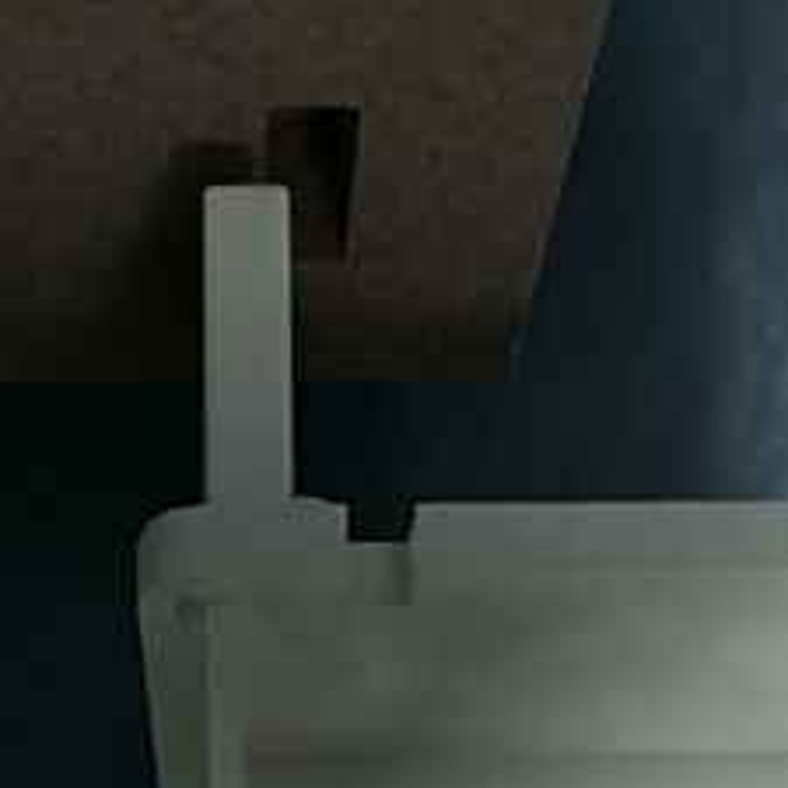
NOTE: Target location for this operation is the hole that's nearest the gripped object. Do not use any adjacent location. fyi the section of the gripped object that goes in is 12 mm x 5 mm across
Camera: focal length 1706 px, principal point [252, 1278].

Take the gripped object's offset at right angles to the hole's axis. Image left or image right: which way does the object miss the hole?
Image left

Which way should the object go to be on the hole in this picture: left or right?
right

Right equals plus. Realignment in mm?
4.0 mm

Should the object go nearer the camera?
No

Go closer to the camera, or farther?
Farther.
